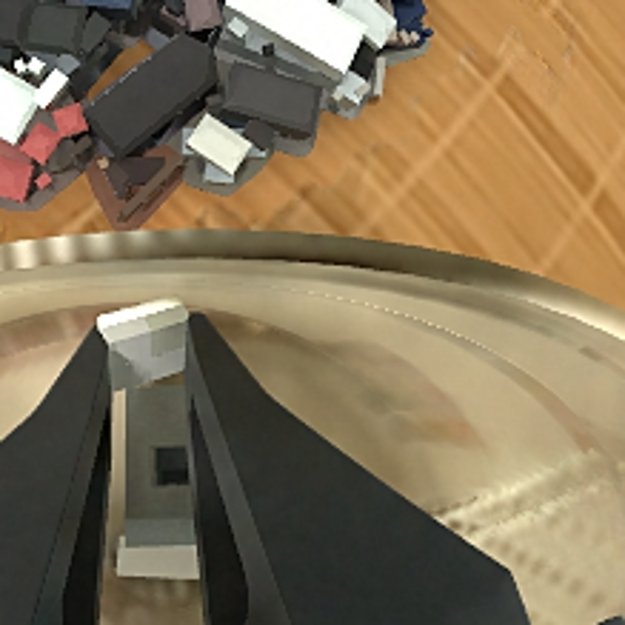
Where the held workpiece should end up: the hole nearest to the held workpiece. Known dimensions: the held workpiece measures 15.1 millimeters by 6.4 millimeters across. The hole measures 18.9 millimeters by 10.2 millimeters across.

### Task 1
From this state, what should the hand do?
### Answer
Tilt the held workpiece's rear end 9° away from the viewer, pivoting on its leading end. Roll it 20° clockwise, as seen from its rear end. Shift the held workpiece 12 mm to the right and 2 mm toward the viewer. Then guide it straight in.

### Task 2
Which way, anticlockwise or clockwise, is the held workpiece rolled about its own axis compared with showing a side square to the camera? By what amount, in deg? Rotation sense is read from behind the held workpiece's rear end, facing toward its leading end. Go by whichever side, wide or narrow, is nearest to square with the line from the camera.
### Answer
20° anticlockwise

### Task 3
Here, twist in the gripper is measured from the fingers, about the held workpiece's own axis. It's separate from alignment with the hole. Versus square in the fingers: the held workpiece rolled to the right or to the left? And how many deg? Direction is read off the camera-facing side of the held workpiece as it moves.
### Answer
20° right

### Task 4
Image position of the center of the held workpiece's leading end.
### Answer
[144, 368]

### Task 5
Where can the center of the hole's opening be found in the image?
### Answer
[199, 464]

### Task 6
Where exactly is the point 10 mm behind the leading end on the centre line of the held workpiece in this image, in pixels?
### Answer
[144, 336]

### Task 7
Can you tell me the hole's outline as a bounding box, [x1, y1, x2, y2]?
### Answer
[154, 443, 246, 484]

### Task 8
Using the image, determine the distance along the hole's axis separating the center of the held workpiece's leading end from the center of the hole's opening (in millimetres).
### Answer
28

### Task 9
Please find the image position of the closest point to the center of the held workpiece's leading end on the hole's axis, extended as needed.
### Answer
[208, 377]

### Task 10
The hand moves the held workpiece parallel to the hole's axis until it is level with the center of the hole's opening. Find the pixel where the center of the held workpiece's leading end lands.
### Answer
[144, 455]
